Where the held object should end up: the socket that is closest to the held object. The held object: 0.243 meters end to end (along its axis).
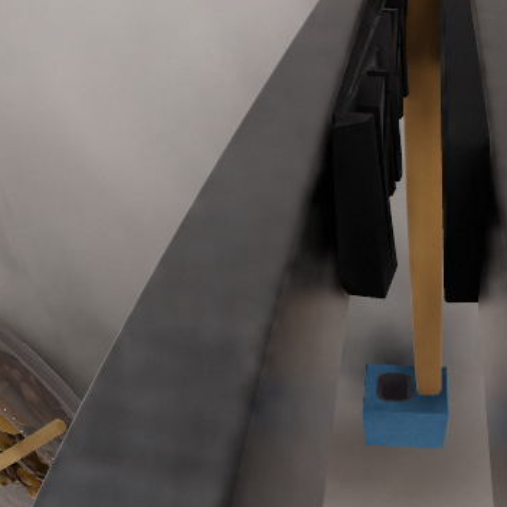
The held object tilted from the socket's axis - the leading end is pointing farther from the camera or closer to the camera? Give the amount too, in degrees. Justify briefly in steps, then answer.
If it were straight, the held object would be seen about 31° from end-on
It's seen about 27° from end-on
Its tail end leans 31 - 27 = 4° closer to the camera, so its leading end points farther from the camera
Final answer: Farther, 4 degrees
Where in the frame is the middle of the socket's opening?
[394, 387]
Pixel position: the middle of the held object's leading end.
[428, 386]
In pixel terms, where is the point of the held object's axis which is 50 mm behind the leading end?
[426, 289]
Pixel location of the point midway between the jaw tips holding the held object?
[422, 6]
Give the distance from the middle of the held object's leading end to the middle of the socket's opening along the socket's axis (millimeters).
1.3 mm
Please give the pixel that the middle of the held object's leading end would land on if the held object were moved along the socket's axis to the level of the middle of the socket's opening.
[428, 388]
